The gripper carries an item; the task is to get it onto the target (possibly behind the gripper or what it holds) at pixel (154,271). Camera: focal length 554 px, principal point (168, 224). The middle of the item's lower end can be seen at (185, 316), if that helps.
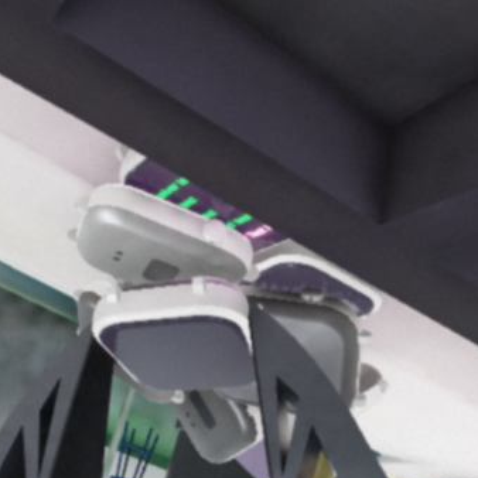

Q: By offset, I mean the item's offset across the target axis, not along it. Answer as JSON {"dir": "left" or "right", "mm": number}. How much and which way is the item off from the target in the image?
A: {"dir": "right", "mm": 11.2}

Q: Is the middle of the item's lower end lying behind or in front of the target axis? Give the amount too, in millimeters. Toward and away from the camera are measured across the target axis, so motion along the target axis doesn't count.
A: Behind, 0.4 mm

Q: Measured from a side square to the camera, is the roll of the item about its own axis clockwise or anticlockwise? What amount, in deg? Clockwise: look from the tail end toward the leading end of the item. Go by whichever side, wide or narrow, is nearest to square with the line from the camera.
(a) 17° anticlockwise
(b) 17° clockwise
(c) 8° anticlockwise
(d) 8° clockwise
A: a

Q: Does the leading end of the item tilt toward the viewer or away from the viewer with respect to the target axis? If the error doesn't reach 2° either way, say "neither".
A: Away

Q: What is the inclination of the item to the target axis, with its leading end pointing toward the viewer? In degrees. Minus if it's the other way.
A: -7

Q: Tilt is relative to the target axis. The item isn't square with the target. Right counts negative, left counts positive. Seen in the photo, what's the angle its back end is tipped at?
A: -12°
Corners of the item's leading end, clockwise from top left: (94, 284), (232, 268), (263, 344), (150, 353)
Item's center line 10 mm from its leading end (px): (184, 353)
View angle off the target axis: 65°
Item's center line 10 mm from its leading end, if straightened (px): (175, 353)
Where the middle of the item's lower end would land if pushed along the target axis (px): (194, 284)
